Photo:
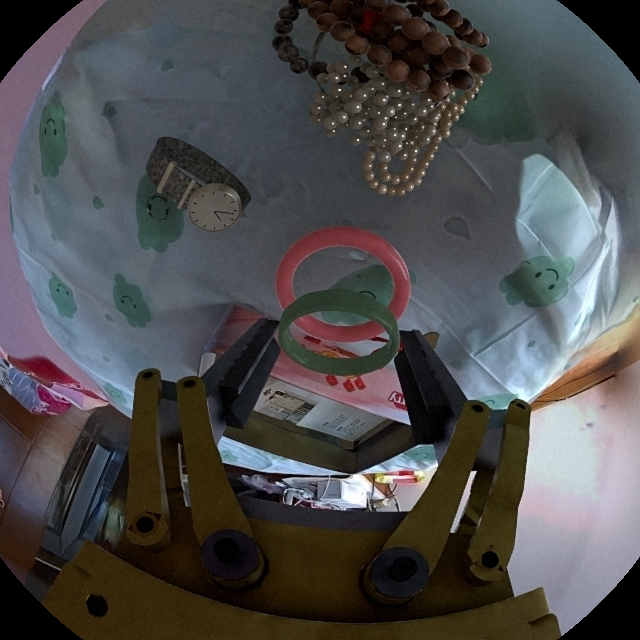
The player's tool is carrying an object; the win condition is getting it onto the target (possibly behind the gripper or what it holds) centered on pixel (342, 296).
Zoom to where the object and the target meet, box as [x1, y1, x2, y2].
[180, 180, 460, 460]
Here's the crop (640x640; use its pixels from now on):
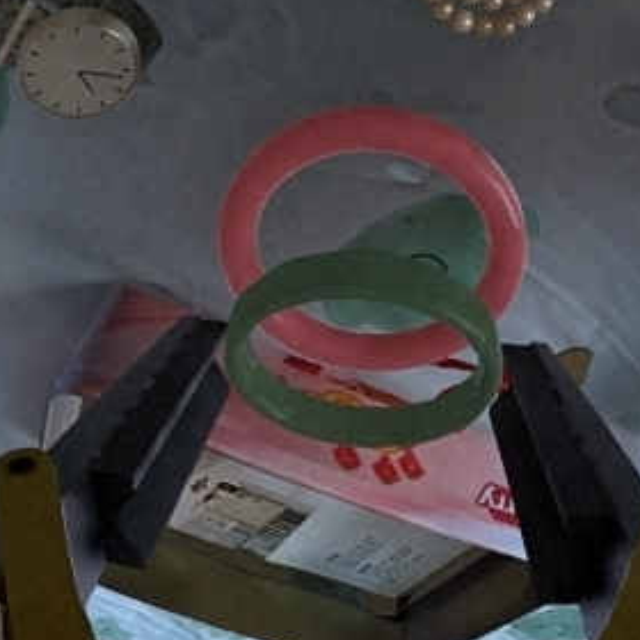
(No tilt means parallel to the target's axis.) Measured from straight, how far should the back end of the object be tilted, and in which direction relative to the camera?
10°, toward the camera
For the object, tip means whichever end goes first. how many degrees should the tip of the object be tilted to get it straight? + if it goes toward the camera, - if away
-10°
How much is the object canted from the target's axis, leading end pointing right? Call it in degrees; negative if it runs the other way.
1
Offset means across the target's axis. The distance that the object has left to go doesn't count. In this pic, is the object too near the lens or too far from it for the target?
Too far
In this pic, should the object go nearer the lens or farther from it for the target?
Nearer
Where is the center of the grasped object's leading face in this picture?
[364, 342]
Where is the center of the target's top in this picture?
[370, 267]
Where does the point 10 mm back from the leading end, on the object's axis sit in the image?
[361, 374]
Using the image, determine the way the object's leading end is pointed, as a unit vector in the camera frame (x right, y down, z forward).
[0.13, -0.77, 0.63]
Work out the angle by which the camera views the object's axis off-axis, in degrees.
53
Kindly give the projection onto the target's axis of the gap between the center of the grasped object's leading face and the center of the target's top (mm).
18.4
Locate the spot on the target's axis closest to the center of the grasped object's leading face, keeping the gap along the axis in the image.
[366, 311]
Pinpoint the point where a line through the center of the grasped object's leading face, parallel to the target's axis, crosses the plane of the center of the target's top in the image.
[368, 297]
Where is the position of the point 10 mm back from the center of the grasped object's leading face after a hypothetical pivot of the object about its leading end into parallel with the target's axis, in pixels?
[362, 370]
